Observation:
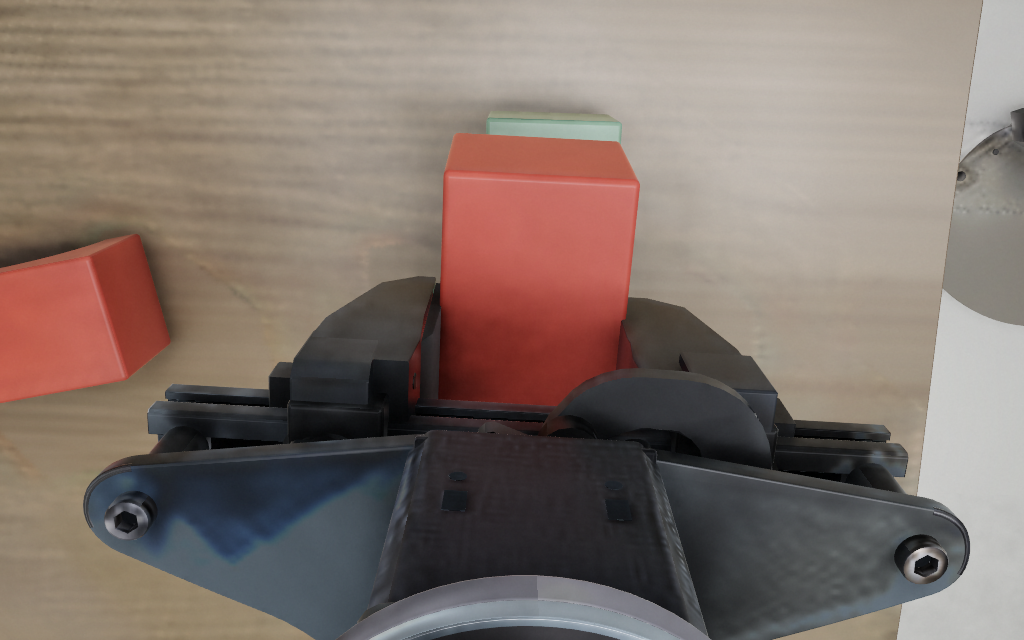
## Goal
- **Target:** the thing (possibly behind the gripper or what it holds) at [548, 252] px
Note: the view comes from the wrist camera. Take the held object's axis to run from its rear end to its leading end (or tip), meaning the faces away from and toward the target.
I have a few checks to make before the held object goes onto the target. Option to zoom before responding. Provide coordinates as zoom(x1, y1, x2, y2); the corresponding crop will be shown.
zoom(250, 20, 830, 600)
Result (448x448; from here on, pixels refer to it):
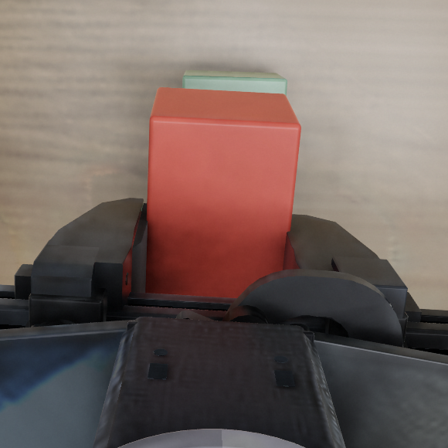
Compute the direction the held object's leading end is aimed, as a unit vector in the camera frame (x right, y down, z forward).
[0.00, -0.38, 0.93]
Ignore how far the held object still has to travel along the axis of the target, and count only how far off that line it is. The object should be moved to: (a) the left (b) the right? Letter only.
b
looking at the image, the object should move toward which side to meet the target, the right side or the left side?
the right side
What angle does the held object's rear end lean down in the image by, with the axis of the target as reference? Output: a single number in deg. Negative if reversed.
7
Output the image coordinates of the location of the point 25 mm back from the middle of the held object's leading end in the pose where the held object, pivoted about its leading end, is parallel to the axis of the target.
(215, 237)
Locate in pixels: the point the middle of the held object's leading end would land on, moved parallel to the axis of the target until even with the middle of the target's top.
(212, 180)
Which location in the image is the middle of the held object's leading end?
(214, 210)
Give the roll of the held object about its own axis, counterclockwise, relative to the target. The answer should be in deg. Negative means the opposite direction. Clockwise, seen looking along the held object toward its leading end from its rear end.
-1
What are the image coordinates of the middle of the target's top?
(230, 179)
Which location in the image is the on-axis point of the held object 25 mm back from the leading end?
(216, 251)
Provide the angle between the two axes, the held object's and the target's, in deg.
7°
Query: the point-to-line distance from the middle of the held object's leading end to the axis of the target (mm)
5 mm
